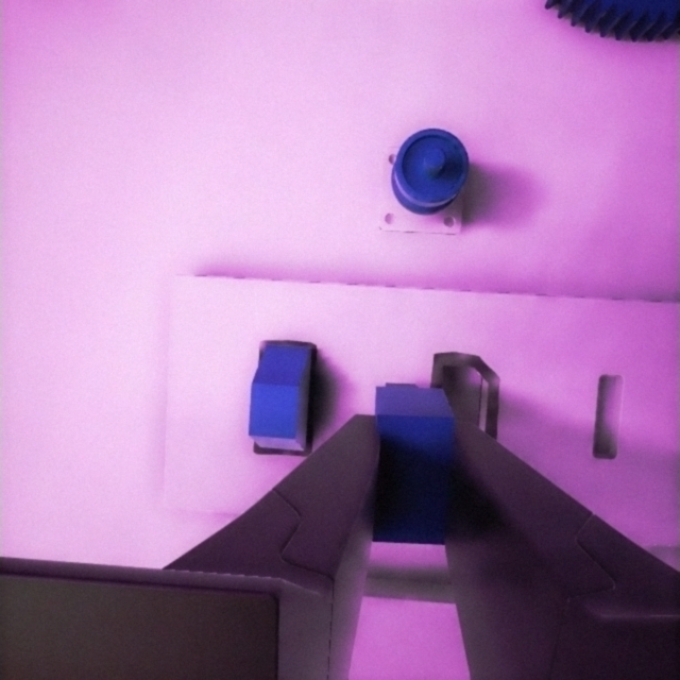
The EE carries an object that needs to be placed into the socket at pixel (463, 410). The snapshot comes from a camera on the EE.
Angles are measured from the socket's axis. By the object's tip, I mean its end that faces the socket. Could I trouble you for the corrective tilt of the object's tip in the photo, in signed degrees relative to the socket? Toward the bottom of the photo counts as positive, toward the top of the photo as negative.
+7°
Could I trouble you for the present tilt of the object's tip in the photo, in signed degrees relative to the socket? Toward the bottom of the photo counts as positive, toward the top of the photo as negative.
-7°
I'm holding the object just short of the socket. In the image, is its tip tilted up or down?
Up
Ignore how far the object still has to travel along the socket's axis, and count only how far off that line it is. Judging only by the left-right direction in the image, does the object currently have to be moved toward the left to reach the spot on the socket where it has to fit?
No
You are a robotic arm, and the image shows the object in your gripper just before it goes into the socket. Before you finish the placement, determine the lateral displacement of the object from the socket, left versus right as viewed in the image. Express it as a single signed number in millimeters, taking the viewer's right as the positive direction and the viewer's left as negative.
-12.4 mm
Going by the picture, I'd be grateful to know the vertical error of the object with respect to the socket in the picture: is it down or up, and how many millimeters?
Down, 1.5 mm
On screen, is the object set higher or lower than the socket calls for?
lower
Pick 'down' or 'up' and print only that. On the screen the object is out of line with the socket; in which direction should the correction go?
up
